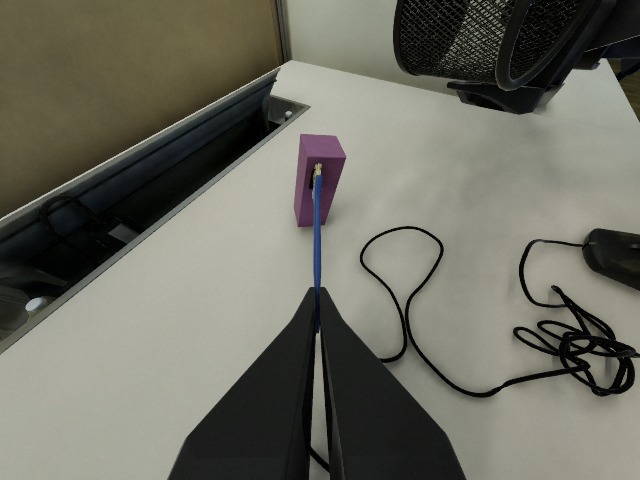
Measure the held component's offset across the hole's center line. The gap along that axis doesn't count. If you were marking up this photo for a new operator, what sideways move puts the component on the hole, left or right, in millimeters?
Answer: Left, 4 mm

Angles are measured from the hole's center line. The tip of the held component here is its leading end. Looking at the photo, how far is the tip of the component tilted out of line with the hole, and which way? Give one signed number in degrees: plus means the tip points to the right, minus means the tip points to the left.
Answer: 12°

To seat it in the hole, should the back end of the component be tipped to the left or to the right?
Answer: right

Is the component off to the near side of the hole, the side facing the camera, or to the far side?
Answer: near

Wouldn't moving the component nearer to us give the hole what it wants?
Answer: No

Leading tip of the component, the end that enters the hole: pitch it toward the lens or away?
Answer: Toward the lens

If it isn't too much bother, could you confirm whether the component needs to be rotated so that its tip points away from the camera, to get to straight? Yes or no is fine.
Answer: No
